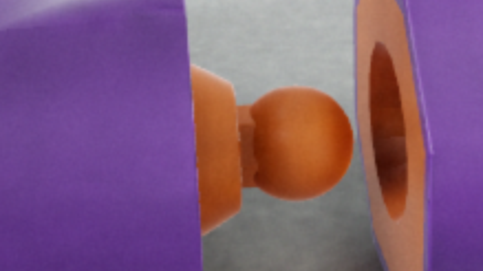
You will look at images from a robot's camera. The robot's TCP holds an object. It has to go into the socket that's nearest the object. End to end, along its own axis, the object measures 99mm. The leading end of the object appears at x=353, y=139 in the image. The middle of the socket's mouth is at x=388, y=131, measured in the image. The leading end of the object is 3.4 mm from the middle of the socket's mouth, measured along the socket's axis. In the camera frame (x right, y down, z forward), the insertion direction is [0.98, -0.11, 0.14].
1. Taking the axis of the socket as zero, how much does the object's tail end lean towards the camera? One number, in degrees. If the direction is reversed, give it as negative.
-2
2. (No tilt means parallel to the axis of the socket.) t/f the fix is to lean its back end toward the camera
true
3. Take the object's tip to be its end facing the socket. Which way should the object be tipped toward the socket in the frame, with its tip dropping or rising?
rising
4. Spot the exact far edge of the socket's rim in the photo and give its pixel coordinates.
x=373, y=133
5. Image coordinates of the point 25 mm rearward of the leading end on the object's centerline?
x=86, y=157
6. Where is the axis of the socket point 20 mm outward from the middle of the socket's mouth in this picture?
x=177, y=154
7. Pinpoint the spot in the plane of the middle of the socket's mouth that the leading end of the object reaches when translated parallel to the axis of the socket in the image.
x=388, y=135
